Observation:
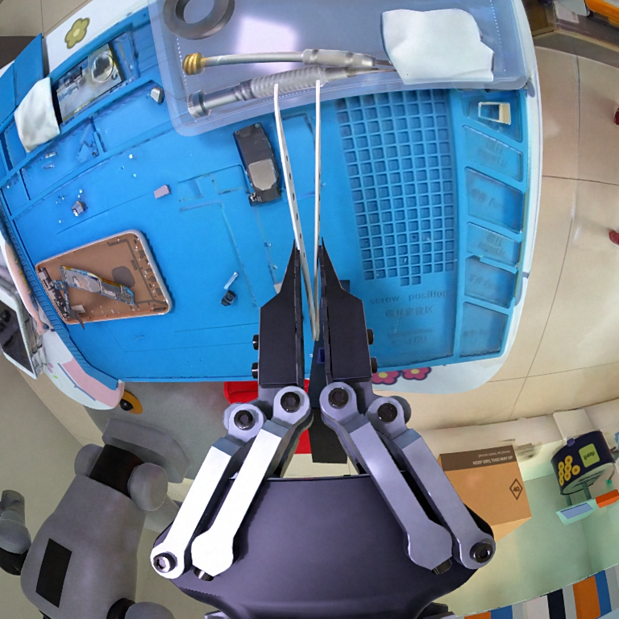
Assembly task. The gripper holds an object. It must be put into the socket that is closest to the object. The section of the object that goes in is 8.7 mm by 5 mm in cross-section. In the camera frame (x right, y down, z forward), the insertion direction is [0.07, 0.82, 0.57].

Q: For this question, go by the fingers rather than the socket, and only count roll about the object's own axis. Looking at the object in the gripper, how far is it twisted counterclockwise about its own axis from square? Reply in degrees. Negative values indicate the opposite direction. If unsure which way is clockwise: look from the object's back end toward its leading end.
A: -6
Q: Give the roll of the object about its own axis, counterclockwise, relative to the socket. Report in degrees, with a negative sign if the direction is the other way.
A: +1
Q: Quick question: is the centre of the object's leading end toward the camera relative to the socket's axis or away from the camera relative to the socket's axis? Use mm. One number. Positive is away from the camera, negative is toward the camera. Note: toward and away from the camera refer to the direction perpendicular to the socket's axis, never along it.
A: +2
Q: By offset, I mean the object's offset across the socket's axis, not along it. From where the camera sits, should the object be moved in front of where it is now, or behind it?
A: in front
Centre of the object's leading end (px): (316, 335)
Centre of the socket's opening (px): (324, 355)
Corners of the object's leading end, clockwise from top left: (313, 331), (319, 331), (318, 341), (312, 341)
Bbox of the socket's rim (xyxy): [318, 349, 331, 362]
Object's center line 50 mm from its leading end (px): (308, 236)
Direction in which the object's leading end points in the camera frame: [0.07, 0.83, 0.56]
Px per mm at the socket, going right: 2.0
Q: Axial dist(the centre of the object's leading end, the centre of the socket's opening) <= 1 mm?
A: No
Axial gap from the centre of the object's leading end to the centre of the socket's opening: 12 mm
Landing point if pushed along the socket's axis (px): (317, 353)
